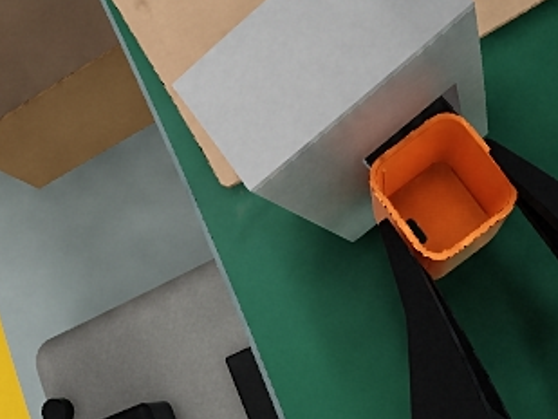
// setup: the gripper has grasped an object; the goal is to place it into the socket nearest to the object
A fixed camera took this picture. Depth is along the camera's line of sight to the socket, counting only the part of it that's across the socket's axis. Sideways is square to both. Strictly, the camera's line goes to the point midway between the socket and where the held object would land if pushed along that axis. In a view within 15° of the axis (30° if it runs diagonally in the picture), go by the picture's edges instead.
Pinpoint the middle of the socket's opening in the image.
(417, 139)
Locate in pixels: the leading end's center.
(404, 158)
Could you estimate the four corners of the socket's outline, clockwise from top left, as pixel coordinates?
(361, 160), (455, 82), (463, 121), (384, 186)
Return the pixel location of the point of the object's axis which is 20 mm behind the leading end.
(448, 213)
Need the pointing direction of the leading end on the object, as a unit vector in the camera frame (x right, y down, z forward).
[-0.47, -0.79, 0.39]
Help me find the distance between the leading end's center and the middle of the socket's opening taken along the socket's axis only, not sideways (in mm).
2
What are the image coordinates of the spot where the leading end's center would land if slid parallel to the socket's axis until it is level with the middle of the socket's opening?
(400, 152)
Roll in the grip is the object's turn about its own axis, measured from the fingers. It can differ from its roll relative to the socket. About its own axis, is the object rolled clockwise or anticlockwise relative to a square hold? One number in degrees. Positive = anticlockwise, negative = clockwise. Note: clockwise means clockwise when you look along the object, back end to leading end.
-11
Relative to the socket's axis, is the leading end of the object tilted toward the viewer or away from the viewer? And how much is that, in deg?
0°
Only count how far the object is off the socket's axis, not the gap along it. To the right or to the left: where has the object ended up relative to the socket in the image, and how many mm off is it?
To the left, 6 mm
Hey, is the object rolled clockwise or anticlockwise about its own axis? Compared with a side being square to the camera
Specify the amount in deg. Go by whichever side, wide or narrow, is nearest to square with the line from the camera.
13° clockwise
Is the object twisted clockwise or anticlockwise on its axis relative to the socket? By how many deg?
11° clockwise
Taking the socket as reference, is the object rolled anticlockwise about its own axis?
No
